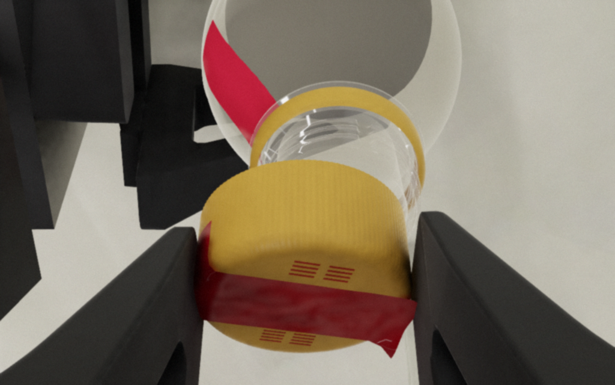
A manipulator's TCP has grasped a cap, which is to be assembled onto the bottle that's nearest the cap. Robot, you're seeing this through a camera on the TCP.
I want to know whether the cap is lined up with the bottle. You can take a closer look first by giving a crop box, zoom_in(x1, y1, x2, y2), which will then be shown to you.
zoom_in(160, 15, 530, 385)
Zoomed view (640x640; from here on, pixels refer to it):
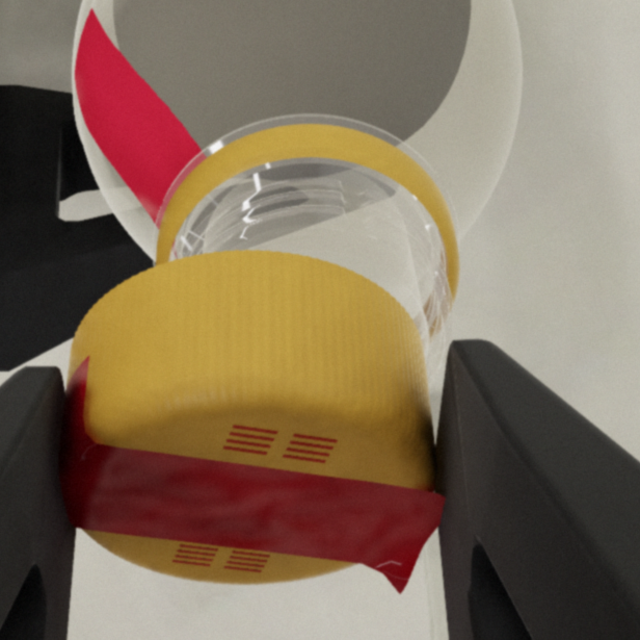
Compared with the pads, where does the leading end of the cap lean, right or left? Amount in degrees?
0°
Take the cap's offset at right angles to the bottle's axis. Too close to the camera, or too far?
Too close.
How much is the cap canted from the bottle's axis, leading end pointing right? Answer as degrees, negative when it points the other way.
-1
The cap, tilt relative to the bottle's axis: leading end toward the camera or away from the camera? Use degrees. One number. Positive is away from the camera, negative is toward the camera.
-14
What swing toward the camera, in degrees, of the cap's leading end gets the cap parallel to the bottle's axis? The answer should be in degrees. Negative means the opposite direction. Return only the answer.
-14
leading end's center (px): [247, 371]
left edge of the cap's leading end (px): [71, 375]
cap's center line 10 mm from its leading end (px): [248, 473]
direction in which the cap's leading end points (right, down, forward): [-0.01, -0.76, 0.65]
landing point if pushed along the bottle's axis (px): [249, 315]
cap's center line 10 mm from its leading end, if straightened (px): [244, 453]
